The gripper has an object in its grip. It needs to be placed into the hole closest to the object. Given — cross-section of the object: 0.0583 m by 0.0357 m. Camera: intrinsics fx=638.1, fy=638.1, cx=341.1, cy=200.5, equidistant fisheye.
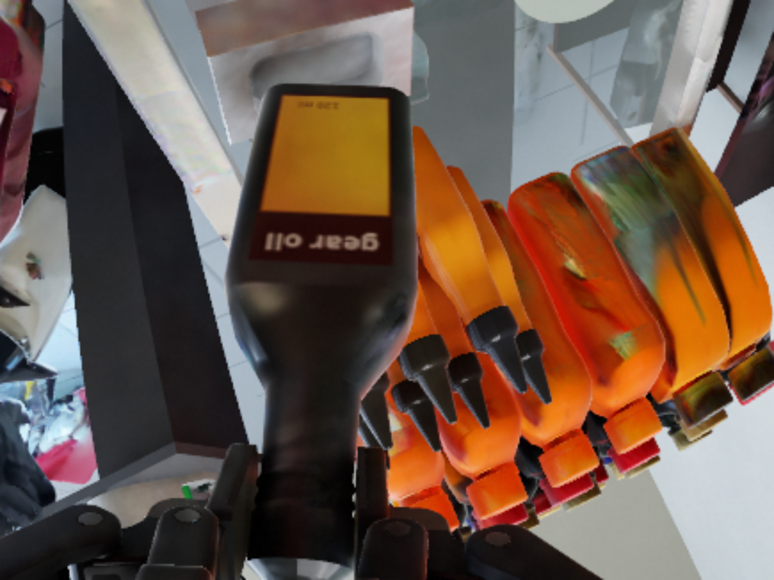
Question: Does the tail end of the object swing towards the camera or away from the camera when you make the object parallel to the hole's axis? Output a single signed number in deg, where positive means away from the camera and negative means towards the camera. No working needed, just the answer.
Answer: 13

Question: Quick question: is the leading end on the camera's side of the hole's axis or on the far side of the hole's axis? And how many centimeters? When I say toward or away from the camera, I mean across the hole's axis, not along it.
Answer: Far side, 0.04 cm

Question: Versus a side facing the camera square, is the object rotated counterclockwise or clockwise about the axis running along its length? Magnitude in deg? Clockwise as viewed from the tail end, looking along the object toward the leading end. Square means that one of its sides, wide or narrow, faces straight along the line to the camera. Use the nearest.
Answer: Counterclockwise, 4 degrees

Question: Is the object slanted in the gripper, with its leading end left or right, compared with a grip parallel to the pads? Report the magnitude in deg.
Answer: Right, 1 degree

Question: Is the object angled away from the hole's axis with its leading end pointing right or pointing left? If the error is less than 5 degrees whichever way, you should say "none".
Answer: Right

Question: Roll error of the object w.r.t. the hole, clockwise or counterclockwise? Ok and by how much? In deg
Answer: Clockwise, 4 degrees

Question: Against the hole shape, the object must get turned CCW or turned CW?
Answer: CCW
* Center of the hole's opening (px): (318, 76)
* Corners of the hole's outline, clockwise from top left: (245, 61), (383, 27), (383, 90), (258, 124)
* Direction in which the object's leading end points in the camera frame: [0.05, -0.72, 0.70]
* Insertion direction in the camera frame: [-0.32, -0.75, 0.58]
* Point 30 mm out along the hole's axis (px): (341, 123)
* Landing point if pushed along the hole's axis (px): (318, 77)
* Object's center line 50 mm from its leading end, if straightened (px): (380, 210)
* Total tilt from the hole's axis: 22 degrees
